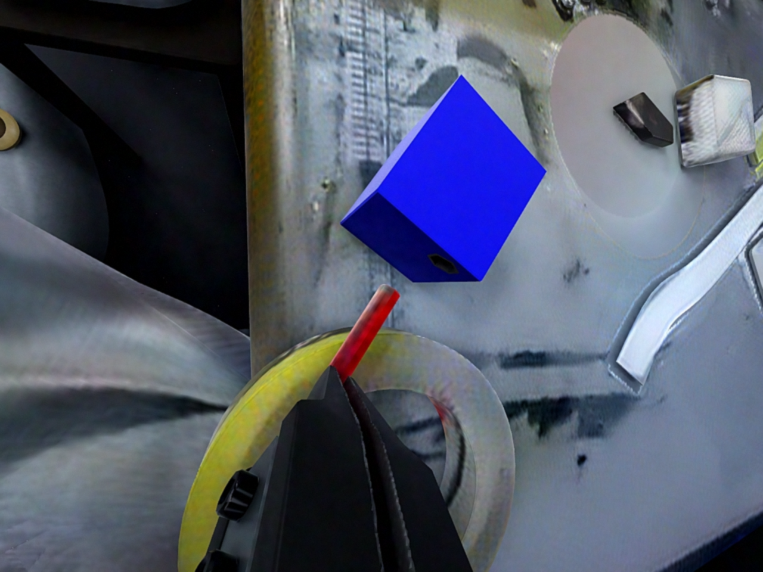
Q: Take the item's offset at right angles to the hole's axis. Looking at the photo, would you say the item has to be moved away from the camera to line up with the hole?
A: No
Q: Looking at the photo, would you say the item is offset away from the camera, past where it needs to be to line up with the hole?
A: Yes
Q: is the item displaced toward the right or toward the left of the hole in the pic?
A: toward the left
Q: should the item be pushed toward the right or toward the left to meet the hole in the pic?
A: toward the right
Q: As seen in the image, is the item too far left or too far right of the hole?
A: Too far left
